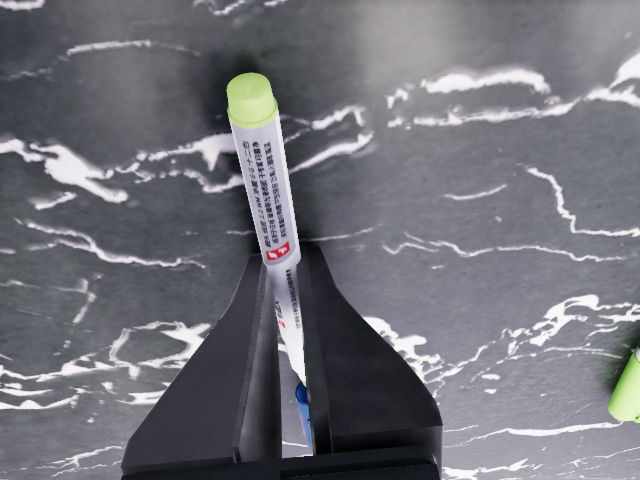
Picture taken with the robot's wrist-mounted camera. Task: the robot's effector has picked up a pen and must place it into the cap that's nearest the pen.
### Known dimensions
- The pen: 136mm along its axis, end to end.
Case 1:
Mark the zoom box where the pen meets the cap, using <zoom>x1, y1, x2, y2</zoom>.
<zoom>280, 330, 380, 430</zoom>
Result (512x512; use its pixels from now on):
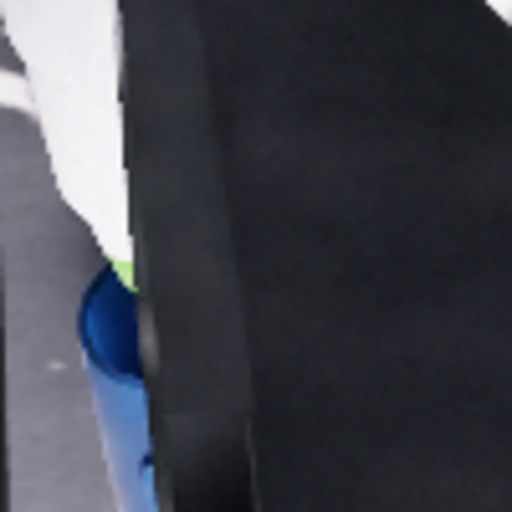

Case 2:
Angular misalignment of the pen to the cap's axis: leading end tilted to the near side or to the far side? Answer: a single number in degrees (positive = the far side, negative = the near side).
+2

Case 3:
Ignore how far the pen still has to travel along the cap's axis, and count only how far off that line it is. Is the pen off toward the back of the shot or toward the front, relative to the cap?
Toward the back

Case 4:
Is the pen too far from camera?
Yes

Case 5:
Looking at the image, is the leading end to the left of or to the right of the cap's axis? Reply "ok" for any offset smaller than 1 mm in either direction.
ok

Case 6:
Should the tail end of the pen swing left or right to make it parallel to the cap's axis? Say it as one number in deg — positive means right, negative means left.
-1
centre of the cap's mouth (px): (155, 316)
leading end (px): (139, 284)
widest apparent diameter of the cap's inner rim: 137 px
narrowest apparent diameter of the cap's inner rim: 122 px
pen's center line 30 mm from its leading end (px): (96, 68)
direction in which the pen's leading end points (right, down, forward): [0.08, 0.61, 0.79]

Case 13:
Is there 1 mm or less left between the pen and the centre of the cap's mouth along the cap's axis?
yes
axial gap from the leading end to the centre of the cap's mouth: 0.2 mm
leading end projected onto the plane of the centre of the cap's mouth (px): (139, 286)
